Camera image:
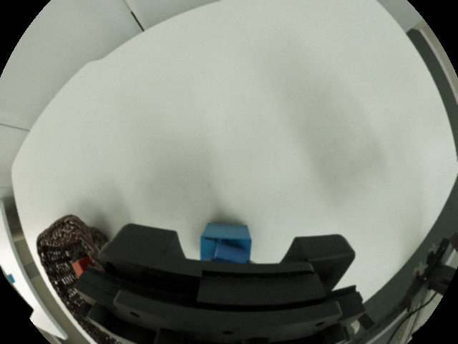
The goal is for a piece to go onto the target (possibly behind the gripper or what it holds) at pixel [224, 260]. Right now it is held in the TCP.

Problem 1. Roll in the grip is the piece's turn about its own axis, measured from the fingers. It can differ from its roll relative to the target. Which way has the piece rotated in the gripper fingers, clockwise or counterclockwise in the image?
Clockwise
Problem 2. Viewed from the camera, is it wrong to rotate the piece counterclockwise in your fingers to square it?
No
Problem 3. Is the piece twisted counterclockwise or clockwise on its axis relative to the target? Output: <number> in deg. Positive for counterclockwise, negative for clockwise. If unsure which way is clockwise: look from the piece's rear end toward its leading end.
-11.8
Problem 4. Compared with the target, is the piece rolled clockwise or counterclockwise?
clockwise
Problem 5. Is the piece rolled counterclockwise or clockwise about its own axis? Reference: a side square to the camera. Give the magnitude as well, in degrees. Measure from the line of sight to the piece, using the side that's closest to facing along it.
clockwise, 12.8°
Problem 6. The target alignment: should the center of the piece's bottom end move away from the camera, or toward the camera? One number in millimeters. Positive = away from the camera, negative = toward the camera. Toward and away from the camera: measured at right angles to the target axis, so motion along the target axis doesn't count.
2.4
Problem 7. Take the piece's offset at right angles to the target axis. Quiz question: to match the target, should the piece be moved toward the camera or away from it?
Away from it
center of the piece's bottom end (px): (229, 259)
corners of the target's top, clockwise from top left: (200, 236), (252, 239), (247, 281), (199, 278)
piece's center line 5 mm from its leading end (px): (229, 261)
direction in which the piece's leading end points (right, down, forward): [0.02, 0.00, 1.00]
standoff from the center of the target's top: 0.4 mm
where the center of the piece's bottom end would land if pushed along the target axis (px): (229, 258)
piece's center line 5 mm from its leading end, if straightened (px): (229, 261)
